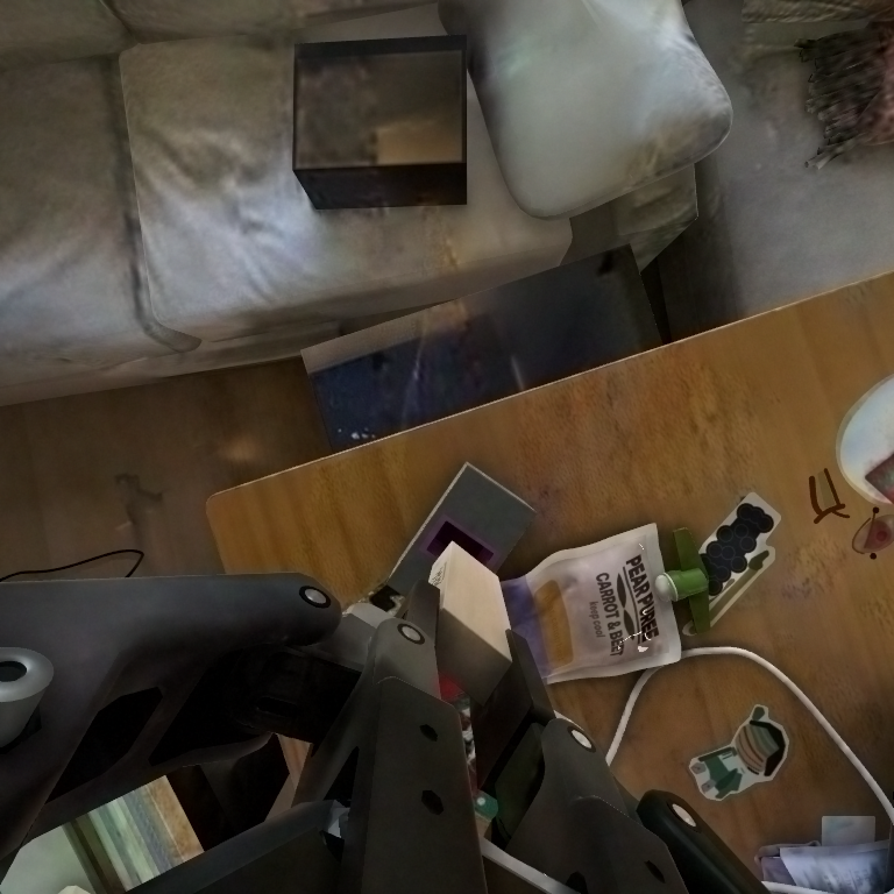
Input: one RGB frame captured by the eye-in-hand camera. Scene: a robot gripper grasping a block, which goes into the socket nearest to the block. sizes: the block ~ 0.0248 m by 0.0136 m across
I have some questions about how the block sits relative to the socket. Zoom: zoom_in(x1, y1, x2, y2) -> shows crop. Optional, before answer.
zoom_in(380, 500, 580, 700)
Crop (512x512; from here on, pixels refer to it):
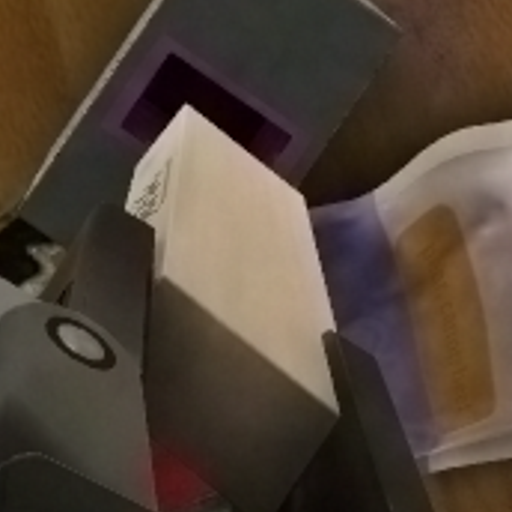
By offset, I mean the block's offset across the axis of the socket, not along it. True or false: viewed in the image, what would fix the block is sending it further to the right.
False
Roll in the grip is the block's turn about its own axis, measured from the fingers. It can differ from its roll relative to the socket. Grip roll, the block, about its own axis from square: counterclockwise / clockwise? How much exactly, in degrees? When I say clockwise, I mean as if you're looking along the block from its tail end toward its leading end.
7° clockwise
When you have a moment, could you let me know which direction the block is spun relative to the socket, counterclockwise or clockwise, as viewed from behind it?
Clockwise
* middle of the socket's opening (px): [205, 131]
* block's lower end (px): [219, 181]
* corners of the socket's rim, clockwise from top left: [170, 51], [292, 136], [240, 211], [119, 126]
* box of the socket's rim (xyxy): [119, 51, 292, 211]
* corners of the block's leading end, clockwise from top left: [186, 102], [305, 196], [253, 261], [134, 167]
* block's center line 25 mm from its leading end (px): [219, 233]
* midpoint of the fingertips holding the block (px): [195, 358]
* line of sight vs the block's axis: 16°
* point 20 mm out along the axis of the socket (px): [205, 158]
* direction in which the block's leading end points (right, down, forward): [0.04, -0.01, 1.00]
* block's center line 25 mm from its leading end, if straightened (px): [221, 232]
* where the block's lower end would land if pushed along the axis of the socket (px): [218, 130]
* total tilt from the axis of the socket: 1°
